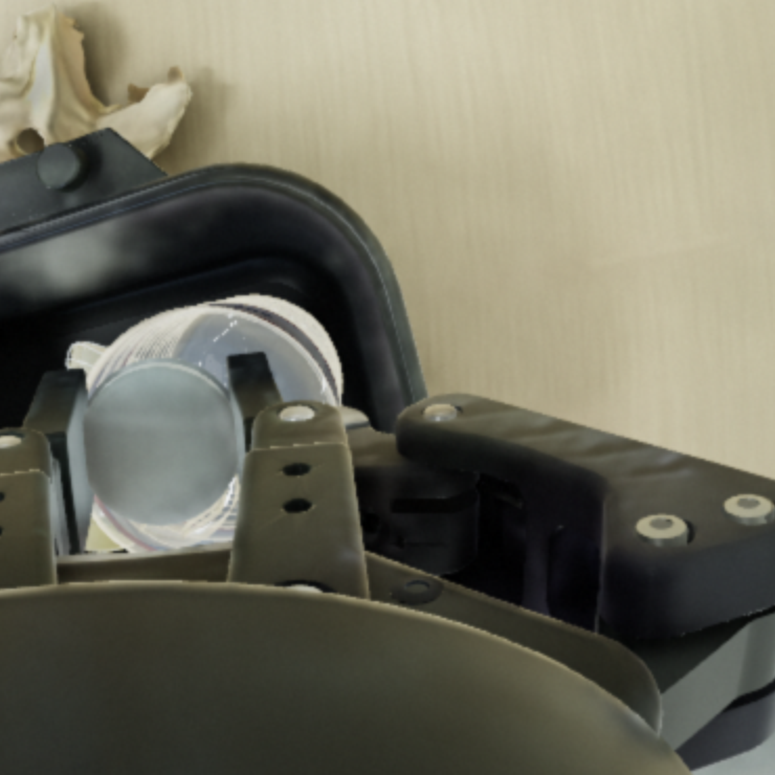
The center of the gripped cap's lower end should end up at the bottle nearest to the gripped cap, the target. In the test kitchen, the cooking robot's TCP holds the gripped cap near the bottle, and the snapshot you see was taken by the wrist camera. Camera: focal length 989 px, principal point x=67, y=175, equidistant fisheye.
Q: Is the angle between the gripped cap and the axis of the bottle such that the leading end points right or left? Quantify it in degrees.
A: Left, 9°

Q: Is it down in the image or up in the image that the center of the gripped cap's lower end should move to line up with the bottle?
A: Down

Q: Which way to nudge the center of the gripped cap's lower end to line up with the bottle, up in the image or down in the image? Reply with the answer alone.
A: Down

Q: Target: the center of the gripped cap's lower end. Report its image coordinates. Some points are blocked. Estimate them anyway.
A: x=161, y=439

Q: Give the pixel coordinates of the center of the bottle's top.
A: x=168, y=484

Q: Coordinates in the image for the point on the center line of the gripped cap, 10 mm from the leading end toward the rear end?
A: x=159, y=446

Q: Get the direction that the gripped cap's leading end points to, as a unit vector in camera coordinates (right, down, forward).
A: [0.12, 0.15, 0.98]

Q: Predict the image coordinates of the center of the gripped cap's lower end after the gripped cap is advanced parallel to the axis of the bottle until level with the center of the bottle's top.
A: x=170, y=430

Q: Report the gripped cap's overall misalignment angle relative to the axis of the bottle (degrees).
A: 9°
